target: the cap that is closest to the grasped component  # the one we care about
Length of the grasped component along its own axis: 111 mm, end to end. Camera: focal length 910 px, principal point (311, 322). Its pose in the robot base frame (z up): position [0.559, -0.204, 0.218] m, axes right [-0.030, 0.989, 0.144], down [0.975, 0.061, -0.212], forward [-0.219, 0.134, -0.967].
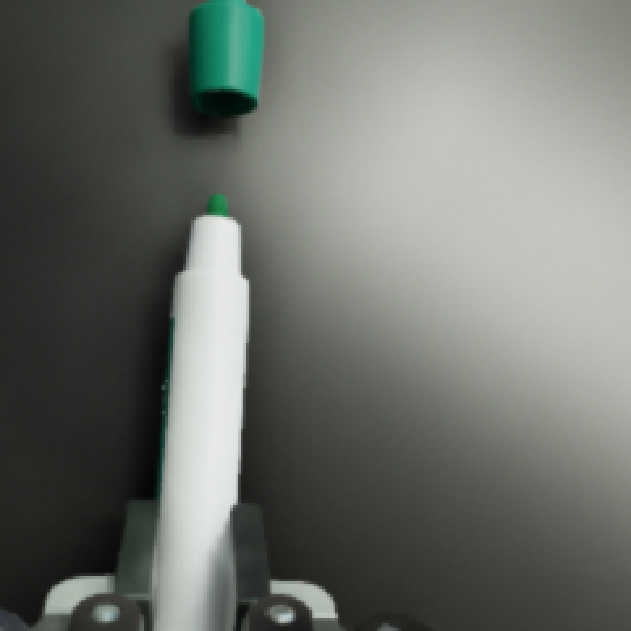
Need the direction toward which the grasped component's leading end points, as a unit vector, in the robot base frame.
[-1.00, 0.01, -0.01]
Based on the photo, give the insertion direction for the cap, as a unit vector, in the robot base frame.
[-1.00, 0.00, 0.01]
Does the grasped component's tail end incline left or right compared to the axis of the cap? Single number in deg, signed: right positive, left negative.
-1
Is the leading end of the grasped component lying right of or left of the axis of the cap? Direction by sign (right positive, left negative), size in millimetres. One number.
0
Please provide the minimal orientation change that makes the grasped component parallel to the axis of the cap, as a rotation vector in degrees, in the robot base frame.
[0, 1, 1]
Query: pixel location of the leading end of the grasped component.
(218, 195)
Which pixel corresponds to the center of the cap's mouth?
(224, 103)
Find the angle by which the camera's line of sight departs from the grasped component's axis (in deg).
69°
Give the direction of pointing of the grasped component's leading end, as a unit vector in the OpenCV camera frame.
[0.04, -0.97, 0.23]
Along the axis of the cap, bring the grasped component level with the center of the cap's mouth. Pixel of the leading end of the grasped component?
(223, 103)
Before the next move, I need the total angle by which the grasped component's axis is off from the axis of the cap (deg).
1°
